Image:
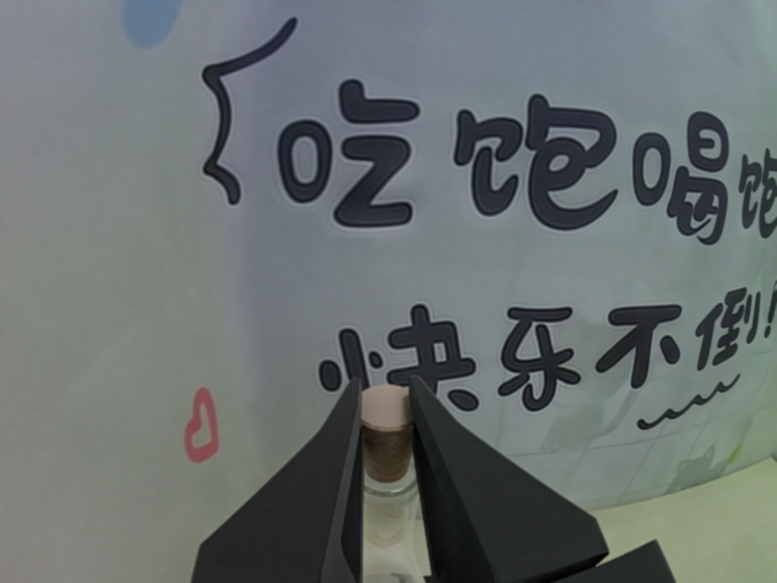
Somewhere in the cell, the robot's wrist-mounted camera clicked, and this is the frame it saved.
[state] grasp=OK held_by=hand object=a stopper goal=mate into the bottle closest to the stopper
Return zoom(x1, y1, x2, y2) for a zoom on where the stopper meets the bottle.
zoom(270, 350, 440, 520)
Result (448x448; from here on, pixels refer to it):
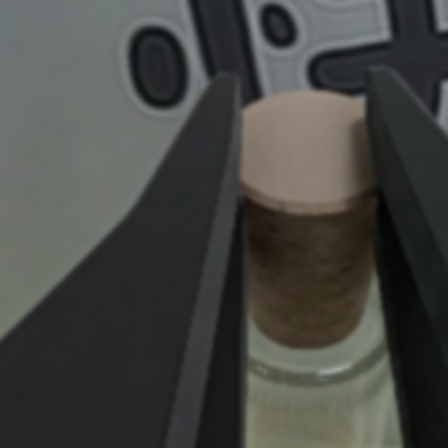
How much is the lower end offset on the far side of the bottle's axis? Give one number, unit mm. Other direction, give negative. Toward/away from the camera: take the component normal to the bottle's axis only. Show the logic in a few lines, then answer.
Lower end at (306, 308), bottle at (307, 308)
Gap along the axis ≈ 2.0 mm
Pushed straight in, it lands at (306, 316)
Its miss has a component of 8.0 px closer to the camera
Scale that way ≈ 5.02 px/mm
Offset = 8.0 / 5.02 = 1.6 mm
Final answer: -1.6
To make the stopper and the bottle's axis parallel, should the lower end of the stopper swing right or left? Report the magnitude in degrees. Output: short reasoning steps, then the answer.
Lower end at (306, 308)
30 mm back along its center line: (309, 163)
If it were straight, that would be at (310, 158)
The difference has a component of 0.6 px left
At about 8.02 px/mm, that's 0.6 / 8.02 = 0.1 mm
Its upper end leans asin(0.1 / 30) = 0° that way
Final answer: 0 deg
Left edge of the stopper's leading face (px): (248, 306)
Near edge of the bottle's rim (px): (305, 366)
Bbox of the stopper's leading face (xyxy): [248, 266, 364, 353]
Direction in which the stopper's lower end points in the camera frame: [-0.02, 0.92, 0.38]
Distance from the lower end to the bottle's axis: 1.6 mm
